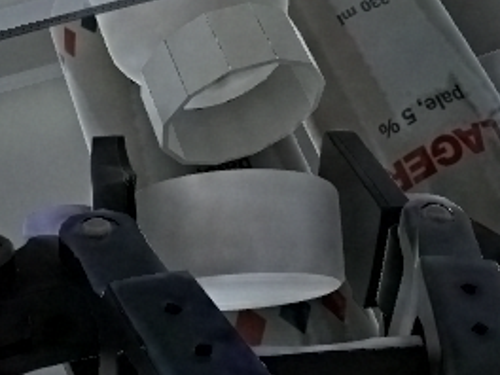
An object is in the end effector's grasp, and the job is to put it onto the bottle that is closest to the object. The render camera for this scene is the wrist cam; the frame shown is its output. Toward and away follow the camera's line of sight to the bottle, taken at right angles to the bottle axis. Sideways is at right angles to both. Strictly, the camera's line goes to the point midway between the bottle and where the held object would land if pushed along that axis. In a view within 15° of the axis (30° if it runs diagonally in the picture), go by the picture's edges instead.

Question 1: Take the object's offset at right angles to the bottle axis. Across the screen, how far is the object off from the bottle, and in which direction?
9.9 mm to the left
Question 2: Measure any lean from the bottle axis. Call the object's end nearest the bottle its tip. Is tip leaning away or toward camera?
toward
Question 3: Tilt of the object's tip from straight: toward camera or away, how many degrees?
Toward, 5°
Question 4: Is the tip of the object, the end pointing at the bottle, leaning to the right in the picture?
Yes
